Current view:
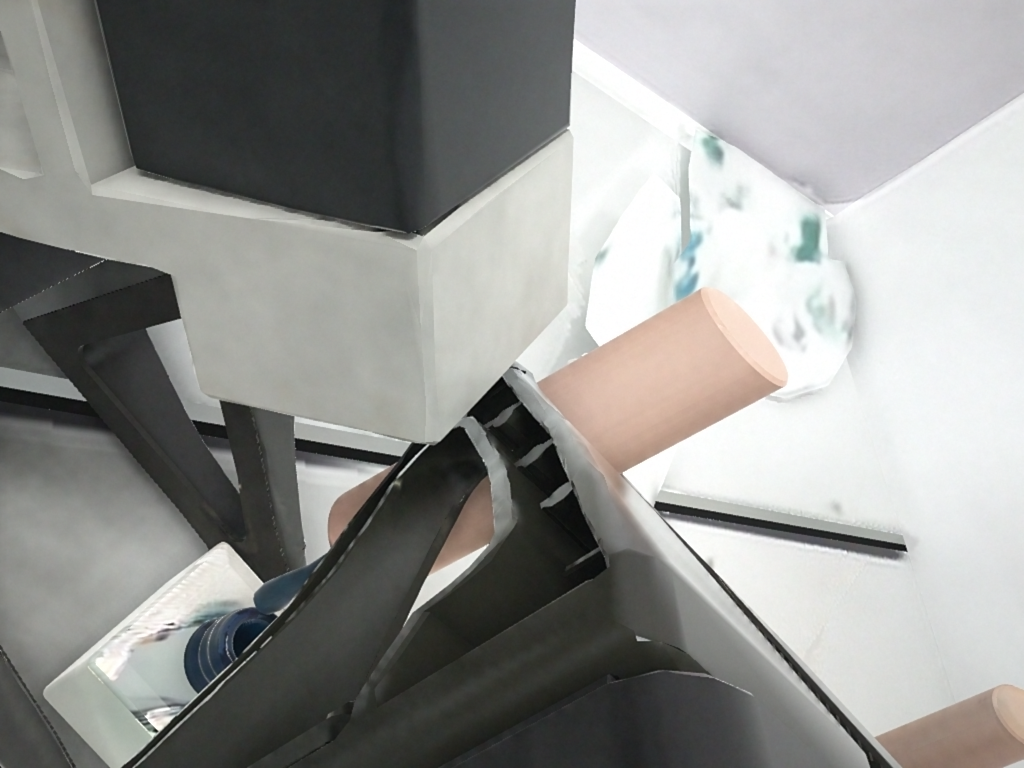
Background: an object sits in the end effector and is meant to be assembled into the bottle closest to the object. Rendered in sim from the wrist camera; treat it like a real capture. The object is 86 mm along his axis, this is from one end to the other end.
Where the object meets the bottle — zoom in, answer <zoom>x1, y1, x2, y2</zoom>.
<zoom>170, 540, 360, 730</zoom>
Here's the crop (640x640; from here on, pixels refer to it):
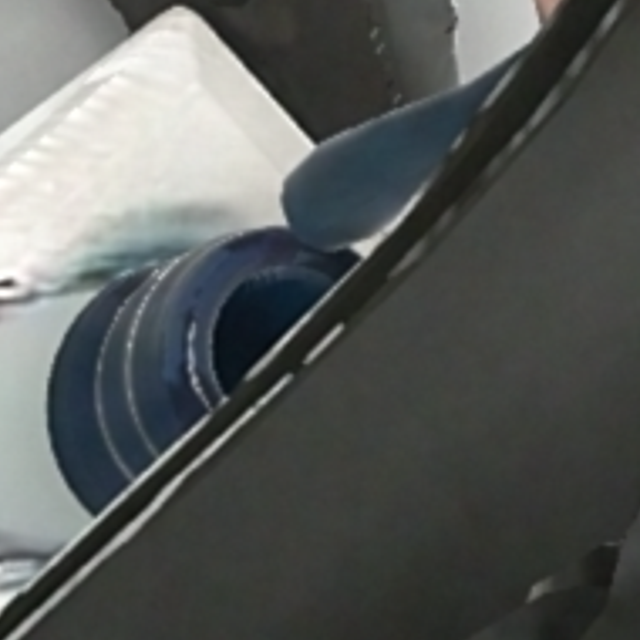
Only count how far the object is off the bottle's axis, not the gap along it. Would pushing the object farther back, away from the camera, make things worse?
Yes
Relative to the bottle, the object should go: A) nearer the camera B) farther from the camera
A
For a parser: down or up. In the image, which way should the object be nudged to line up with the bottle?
down
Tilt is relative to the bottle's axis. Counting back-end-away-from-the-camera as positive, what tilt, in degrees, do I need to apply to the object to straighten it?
-13 degrees
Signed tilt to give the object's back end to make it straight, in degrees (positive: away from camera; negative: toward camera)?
-13°
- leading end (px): (307, 212)
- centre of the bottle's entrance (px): (297, 346)
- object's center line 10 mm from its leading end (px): (446, 135)
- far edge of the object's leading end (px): (341, 193)
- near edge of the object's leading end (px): (271, 231)
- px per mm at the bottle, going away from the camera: 21.2
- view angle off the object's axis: 41 degrees
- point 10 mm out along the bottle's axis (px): (395, 294)
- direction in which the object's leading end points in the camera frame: [-0.74, 0.45, 0.49]
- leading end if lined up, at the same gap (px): (328, 329)
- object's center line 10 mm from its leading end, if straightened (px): (406, 153)
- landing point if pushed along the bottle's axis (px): (276, 230)
